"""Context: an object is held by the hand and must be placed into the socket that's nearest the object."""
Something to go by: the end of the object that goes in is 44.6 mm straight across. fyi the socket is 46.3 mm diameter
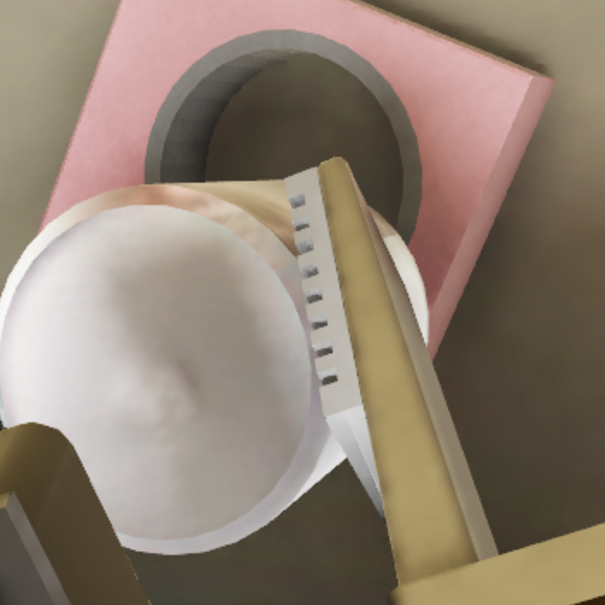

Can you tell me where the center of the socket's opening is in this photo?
x=276, y=180
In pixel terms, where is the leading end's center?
x=292, y=318
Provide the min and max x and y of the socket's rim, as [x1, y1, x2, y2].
[160, 48, 403, 309]
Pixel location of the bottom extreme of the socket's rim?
x=302, y=308
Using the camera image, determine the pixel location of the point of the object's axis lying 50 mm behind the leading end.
x=179, y=361
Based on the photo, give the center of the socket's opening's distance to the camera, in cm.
25.0 cm
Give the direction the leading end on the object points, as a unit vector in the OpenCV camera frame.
[0.34, -0.06, 0.94]
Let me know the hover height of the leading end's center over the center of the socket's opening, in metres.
0.0240 m
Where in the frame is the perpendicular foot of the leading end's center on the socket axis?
x=222, y=184
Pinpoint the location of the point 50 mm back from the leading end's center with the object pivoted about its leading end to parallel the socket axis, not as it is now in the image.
x=151, y=365
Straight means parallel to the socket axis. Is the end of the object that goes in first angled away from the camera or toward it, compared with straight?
away
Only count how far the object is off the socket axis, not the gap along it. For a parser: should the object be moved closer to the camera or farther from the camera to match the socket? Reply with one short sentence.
It should be moved farther from the camera.
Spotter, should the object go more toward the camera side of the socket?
No
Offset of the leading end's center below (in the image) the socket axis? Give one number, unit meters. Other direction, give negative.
+0.0233
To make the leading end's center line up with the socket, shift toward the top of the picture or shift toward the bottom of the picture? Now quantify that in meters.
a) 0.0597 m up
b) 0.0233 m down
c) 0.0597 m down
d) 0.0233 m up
d
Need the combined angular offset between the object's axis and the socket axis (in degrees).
5°
